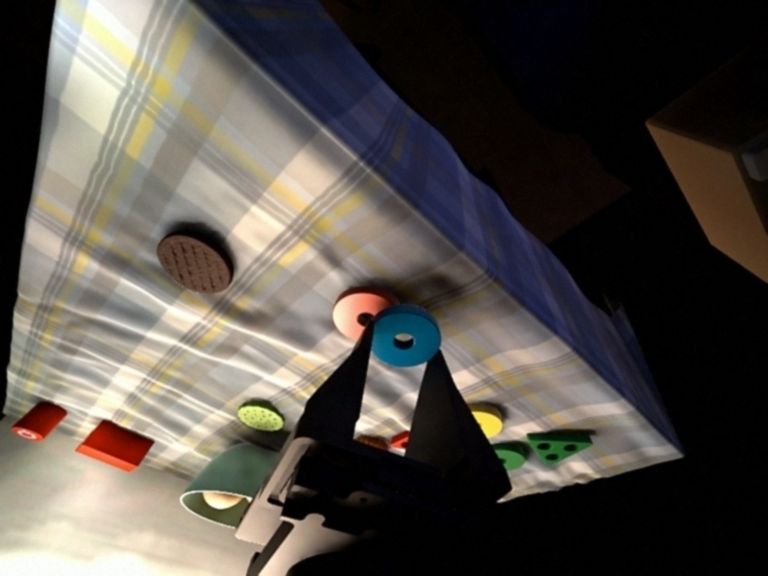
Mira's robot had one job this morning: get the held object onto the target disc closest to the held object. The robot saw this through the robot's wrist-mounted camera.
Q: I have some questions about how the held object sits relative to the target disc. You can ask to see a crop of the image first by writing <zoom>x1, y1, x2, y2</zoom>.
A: <zoom>300, 130, 560, 390</zoom>
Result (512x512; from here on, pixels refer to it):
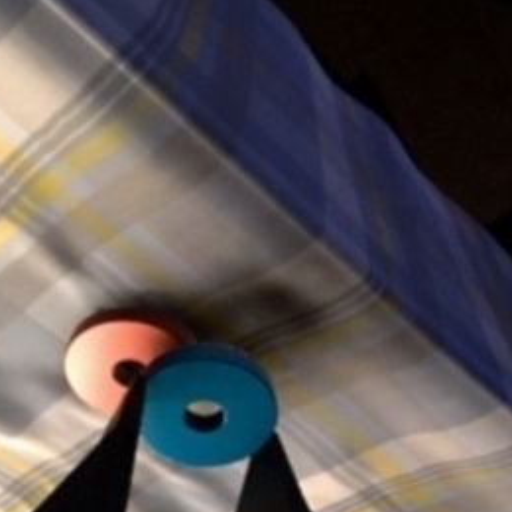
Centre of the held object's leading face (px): (204, 399)
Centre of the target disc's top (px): (131, 374)
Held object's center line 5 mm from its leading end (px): (204, 410)
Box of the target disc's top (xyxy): [64, 320, 200, 421]
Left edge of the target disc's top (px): (62, 364)
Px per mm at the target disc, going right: 3.1
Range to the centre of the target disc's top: 20.1 cm
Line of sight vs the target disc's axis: 45°
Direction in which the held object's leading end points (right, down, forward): [0.06, -0.55, 0.83]
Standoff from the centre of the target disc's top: 6 mm
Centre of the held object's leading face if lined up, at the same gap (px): (128, 387)
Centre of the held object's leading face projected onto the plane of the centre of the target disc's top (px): (205, 385)
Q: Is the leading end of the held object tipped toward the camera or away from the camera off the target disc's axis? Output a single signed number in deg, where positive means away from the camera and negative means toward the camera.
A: +5
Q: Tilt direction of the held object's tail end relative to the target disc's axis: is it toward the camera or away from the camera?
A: Toward
